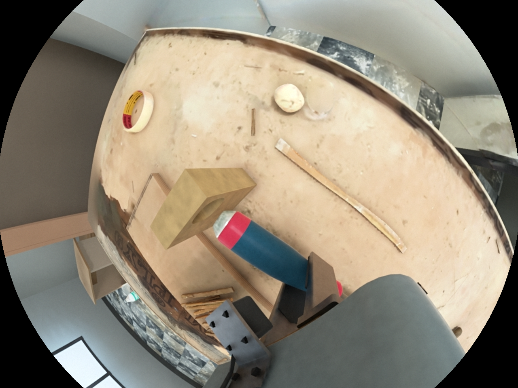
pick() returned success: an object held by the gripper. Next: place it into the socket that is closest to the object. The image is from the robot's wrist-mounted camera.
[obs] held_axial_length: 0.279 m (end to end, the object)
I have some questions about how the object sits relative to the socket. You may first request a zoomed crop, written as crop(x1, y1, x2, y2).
crop(190, 170, 340, 320)
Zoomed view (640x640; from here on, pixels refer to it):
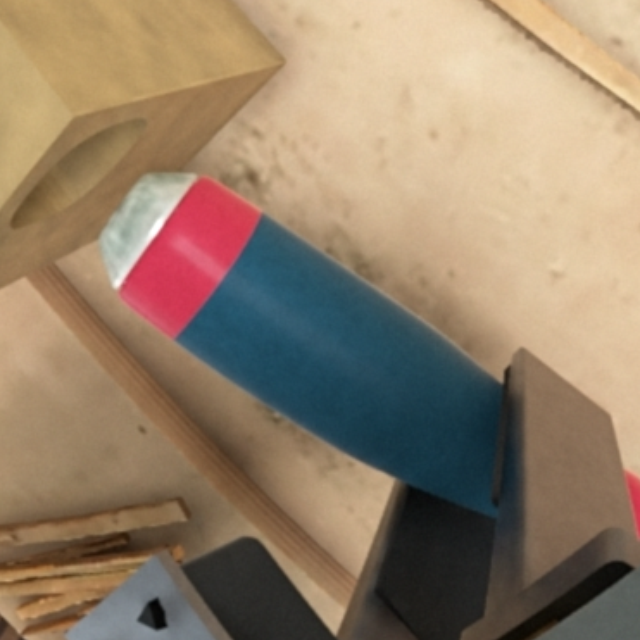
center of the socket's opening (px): (79, 174)
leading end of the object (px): (119, 205)
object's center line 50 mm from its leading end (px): (312, 340)
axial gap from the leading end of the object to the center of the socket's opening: 10.7 mm
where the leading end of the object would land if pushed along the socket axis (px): (88, 166)

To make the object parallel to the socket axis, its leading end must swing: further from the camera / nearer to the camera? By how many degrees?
further, 6°

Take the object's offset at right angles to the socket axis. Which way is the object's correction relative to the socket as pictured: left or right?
Left

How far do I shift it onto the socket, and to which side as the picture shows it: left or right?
2.6 mm to the left

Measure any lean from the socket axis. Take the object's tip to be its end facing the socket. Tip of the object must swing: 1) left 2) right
2
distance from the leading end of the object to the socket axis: 2.6 mm
